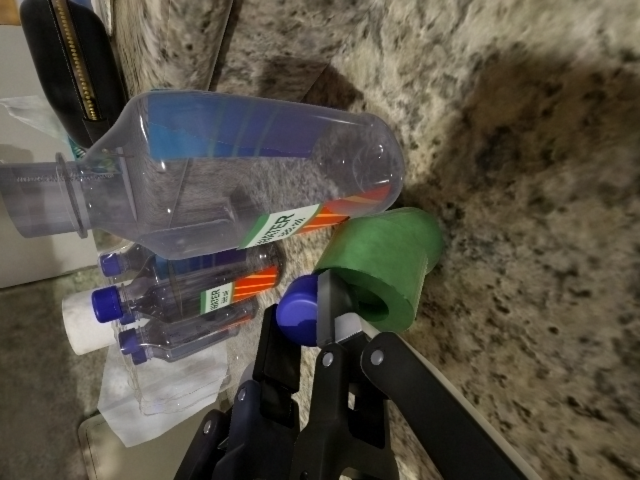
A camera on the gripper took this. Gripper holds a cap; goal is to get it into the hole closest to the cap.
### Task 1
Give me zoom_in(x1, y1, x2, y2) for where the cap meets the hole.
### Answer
zoom_in(240, 170, 440, 370)
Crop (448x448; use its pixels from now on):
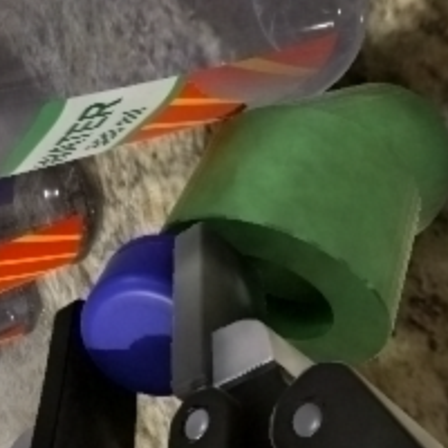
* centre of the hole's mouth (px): [263, 298]
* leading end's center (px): [168, 293]
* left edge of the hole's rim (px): [199, 268]
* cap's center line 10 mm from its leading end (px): [156, 318]
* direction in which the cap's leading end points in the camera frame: [0.23, -0.36, 0.91]
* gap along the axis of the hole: 9.5 mm
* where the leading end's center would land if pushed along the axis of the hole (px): [184, 260]
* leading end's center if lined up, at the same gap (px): [249, 333]

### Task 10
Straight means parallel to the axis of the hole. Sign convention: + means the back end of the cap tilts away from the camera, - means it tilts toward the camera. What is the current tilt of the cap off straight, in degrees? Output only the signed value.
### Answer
-28

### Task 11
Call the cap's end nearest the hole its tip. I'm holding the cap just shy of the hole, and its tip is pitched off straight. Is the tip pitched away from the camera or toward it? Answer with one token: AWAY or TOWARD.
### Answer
AWAY

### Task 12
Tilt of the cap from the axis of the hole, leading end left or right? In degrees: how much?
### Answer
4° left
